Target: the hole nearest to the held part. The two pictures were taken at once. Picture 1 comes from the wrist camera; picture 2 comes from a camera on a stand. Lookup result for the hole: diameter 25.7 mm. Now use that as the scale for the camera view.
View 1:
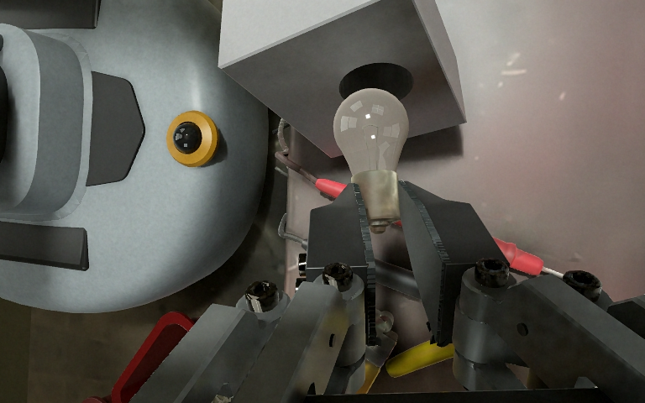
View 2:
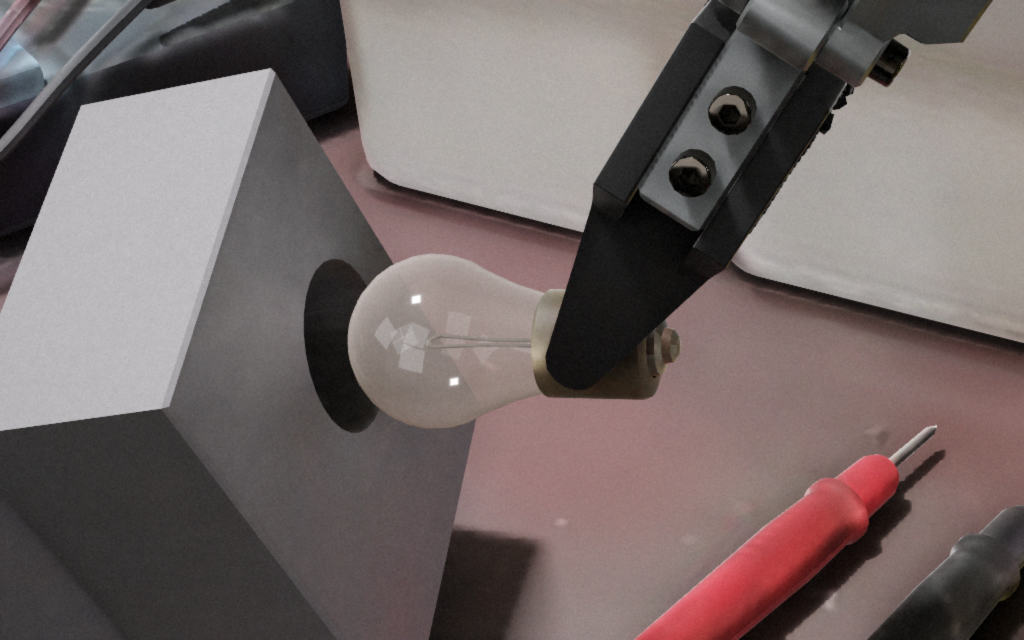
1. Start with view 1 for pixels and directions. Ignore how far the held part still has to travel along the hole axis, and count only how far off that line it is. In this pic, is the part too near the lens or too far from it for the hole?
Too near
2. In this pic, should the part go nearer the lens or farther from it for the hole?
Farther
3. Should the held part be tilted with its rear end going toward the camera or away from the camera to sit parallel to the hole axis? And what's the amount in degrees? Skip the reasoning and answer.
Toward, 10°
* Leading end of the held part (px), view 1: (368, 92)
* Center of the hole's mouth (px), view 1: (375, 87)
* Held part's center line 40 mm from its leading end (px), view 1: (376, 207)
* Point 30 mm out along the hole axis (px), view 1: (382, 165)
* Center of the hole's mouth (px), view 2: (345, 345)
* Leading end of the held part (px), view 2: (353, 339)
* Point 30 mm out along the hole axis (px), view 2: (532, 318)
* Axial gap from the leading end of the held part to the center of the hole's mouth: 3 mm
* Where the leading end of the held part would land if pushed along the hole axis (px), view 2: (334, 342)
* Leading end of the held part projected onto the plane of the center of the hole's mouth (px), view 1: (367, 84)
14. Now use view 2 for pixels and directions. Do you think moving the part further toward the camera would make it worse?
Yes
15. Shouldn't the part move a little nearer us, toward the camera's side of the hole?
No
